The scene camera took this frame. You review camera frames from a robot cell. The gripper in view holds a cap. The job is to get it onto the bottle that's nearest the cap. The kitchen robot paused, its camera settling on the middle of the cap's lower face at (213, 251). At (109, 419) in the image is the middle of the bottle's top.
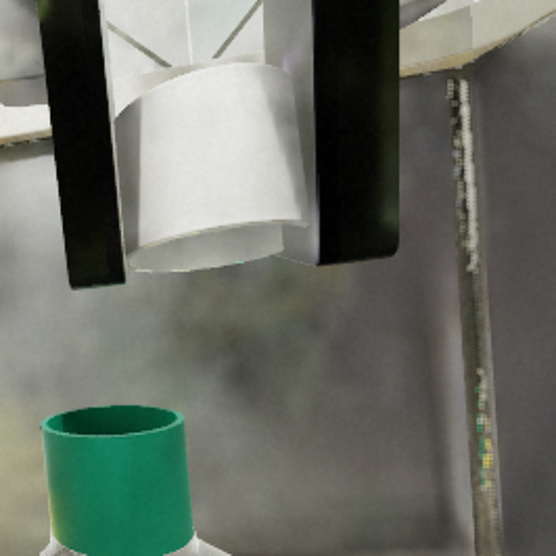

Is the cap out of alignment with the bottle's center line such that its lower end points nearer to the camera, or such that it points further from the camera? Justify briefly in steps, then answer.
If it were straight, the cap would be seen about 93° from end-on
It's seen about 102° from end-on
Its rear end leans 102 - 93 = 9° further from the camera, so its lower end points nearer to the camera
Answer: Nearer
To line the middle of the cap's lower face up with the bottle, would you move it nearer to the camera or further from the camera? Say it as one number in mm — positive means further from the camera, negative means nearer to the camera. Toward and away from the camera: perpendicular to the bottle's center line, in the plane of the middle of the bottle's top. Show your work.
Lower end at (213, 251), bottle at (109, 419)
Gap along the axis ≈ 22.2 mm
Pushed straight on, it lands at (227, 420)
Its miss has a component of 4.9 px nearer to the camera
Scale that way ≈ 1.67 px/mm
Offset = 4.9 / 1.67 = 2.9 mm
Answer: 2.9
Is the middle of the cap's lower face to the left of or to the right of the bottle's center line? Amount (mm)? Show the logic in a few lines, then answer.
Lower end at (213, 251), bottle at (109, 419)
Gap along the axis ≈ 22.2 mm
Pushed straight on, it lands at (227, 420)
Its miss has a component of 117.3 px to the right
Scale that way ≈ 7.71 px/mm
Offset = 117.3 / 7.71 = 15.2 mm
Answer: Right, 15.2 mm
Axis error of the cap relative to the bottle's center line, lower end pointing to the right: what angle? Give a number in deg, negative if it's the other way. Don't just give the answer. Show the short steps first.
Lower end at (213, 251)
10 mm back along its center line: (204, 176)
If it were straight, that would be at (206, 172)
The difference has a component of 1.7 px to the left
At about 8.59 px/mm, that's 1.7 / 8.59 = 0.2 mm
Its rear end leans asin(0.2 / 10) = 1° that way, so its lower end points to the right
Answer: 1
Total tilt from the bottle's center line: 10°
